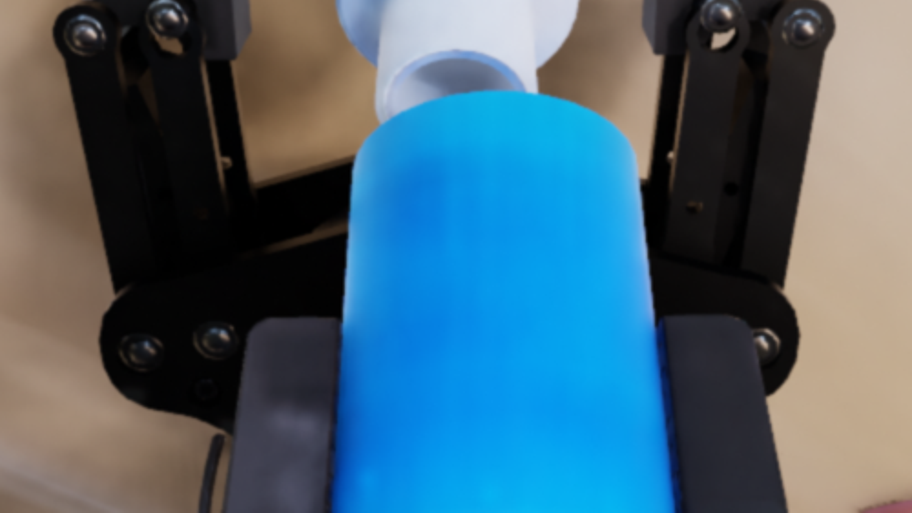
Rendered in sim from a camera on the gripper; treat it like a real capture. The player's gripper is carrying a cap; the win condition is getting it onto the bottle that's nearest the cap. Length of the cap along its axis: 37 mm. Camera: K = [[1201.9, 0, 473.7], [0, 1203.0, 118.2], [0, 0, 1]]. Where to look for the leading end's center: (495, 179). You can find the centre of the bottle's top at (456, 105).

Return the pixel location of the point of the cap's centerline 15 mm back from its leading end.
(498, 327)
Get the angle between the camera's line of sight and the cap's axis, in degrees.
55.6
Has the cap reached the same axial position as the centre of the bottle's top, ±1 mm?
no
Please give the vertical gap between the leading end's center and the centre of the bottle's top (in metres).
0.0104
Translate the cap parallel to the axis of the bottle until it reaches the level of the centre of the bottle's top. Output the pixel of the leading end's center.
(492, 103)
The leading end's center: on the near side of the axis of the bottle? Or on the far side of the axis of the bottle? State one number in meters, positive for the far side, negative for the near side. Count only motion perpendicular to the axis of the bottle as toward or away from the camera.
-0.0002
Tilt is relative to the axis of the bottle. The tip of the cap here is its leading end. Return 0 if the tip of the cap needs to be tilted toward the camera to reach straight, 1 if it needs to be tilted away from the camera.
1
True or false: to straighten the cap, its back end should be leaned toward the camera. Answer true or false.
true
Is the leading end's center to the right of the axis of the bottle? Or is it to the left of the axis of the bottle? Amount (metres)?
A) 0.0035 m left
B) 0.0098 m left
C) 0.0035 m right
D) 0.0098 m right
C
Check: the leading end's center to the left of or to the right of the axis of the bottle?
right
